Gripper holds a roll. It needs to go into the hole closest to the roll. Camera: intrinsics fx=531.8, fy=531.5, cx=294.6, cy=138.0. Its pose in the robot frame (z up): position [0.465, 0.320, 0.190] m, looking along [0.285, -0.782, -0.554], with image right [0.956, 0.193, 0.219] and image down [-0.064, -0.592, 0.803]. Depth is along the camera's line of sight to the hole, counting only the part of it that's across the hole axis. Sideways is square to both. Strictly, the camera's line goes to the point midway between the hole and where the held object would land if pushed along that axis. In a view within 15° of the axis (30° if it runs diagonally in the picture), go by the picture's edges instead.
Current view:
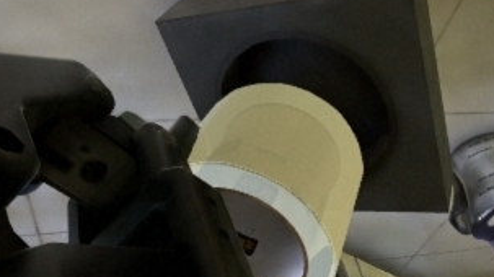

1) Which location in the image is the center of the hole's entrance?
[302, 116]
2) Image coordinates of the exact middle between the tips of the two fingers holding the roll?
[243, 205]
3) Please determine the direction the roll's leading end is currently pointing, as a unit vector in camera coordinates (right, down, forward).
[0.25, -0.51, 0.82]
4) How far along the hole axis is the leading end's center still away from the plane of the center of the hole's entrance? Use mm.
7 mm
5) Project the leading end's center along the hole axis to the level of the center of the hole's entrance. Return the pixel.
[287, 144]
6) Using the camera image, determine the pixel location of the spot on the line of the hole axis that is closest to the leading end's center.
[295, 129]
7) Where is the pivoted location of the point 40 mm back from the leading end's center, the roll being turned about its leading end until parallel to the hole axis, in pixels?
[236, 243]
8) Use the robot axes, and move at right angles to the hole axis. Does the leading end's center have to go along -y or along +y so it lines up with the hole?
+y
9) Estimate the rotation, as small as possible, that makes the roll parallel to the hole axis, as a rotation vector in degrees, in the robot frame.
[7, -1, 5]
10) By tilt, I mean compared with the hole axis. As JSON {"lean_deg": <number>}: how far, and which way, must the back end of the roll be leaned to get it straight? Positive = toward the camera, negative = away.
{"lean_deg": -8}
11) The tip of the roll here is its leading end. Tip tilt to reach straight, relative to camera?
8° toward the camera.
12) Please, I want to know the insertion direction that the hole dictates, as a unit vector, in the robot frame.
[0.54, -0.16, -0.82]
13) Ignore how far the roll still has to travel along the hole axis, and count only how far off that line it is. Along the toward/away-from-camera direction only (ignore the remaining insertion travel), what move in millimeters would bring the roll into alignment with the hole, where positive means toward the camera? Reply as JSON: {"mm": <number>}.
{"mm": 15}
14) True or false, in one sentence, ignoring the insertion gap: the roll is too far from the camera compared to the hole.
True, it is too far from the camera.
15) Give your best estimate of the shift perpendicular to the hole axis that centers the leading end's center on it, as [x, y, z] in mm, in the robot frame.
[2.7, 14.6, -1.1]
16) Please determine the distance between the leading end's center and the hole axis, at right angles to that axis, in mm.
15 mm
